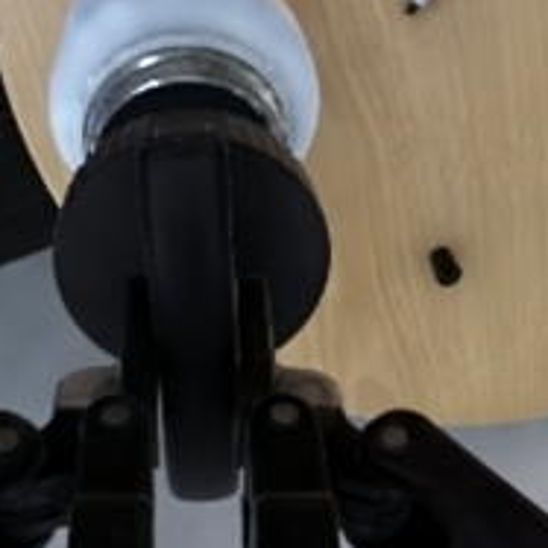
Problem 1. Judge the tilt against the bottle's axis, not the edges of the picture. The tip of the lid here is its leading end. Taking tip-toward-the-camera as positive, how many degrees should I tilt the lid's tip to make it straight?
8.7 degrees

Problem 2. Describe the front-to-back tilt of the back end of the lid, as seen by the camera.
Leaning toward the camera
